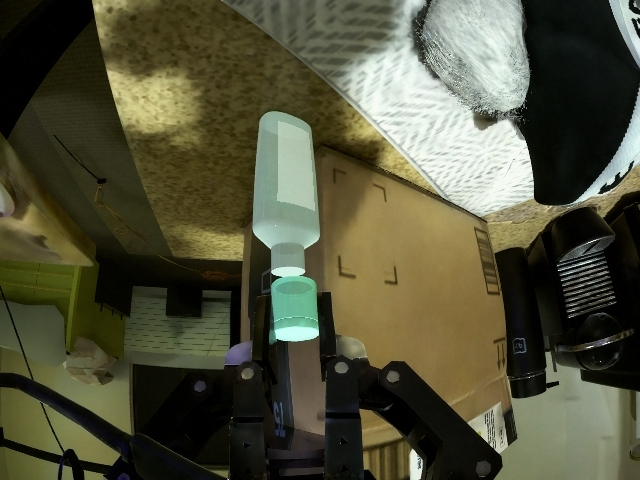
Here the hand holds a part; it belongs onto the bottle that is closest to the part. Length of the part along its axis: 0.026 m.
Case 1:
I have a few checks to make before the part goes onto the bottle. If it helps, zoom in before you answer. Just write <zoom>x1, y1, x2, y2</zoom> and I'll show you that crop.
<zoom>240, 250, 360, 370</zoom>
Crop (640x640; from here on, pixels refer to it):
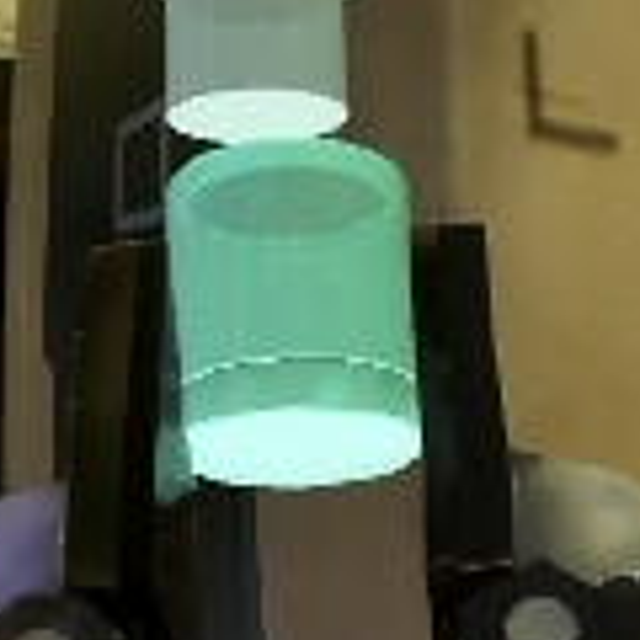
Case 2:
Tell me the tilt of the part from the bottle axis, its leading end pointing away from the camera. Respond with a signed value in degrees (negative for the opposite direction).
+12
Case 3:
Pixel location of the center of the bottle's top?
x=257, y=117
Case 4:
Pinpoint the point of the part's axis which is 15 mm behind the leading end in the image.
x=293, y=341
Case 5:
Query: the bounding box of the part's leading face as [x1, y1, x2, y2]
[167, 135, 406, 241]
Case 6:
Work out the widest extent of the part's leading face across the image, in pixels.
240
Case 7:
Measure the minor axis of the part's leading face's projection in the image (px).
106
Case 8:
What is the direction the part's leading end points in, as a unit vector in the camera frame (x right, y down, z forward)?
[-0.08, -0.82, 0.57]
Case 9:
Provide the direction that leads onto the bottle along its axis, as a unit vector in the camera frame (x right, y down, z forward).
[-0.06, -0.92, 0.39]
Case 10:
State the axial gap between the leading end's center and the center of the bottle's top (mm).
8.4
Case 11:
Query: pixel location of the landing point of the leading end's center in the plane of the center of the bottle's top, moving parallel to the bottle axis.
x=283, y=106
